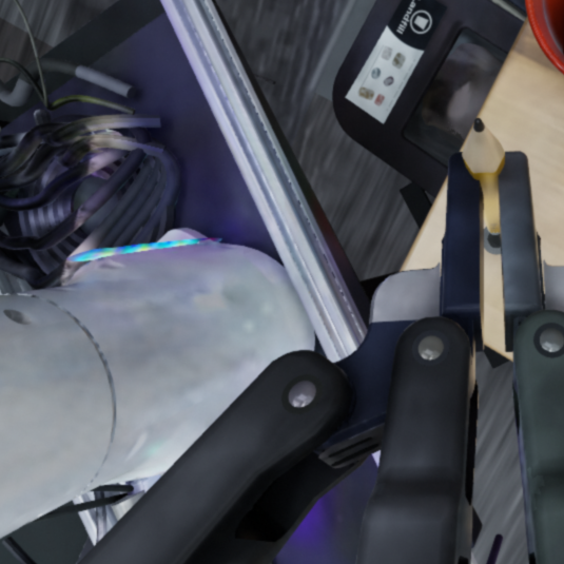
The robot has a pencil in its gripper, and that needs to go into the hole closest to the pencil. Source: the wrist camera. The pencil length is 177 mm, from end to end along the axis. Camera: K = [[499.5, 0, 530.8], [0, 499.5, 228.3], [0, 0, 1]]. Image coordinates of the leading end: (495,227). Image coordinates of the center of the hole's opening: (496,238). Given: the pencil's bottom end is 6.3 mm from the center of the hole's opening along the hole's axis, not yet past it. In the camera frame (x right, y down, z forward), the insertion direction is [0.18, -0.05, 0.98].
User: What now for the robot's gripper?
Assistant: Swing the pencil's tail end 13° left and 8° down in the image, pivoting on its leading end. Shift the pencil 1.1 mm left and 6.0 mm down in the image. Then guide it straight in.
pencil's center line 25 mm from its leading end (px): (494,222)
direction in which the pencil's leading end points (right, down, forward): [-0.06, 0.09, 0.99]
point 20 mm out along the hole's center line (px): (485,241)
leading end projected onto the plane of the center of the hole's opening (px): (498,227)
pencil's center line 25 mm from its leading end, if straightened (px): (481,230)
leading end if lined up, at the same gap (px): (493,239)
